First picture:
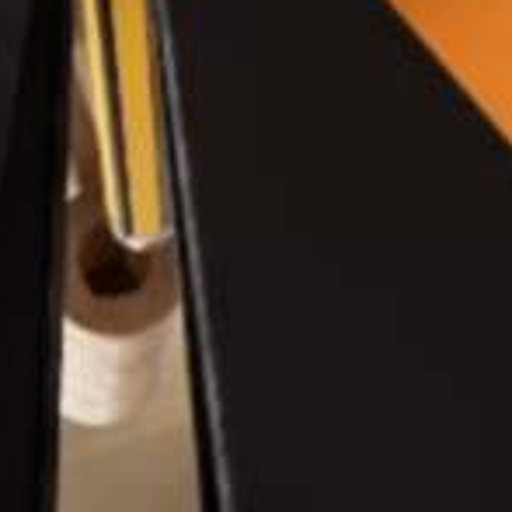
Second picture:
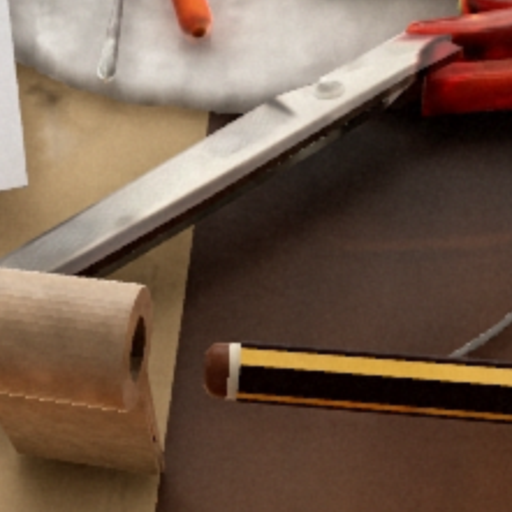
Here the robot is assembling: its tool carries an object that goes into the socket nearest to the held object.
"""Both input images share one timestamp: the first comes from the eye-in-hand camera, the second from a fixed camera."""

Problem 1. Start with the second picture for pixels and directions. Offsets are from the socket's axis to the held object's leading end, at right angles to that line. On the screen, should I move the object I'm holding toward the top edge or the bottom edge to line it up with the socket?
top
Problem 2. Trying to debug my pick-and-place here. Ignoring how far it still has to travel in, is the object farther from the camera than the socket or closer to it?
Closer
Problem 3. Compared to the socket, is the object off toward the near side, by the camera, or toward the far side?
Toward the near side, 1.8 mm.
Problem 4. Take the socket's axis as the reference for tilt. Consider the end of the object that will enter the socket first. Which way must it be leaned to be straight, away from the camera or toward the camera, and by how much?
Away from the camera, 7°
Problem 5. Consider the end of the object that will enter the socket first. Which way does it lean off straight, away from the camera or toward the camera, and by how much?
Toward the camera, 7°
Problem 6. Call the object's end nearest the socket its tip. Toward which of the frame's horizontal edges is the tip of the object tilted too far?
Toward the bottom edge
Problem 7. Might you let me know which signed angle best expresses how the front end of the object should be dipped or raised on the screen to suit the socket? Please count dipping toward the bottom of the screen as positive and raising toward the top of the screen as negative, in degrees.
-3°
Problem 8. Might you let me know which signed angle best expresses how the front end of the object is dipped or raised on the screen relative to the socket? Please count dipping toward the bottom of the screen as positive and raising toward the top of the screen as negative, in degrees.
+3°
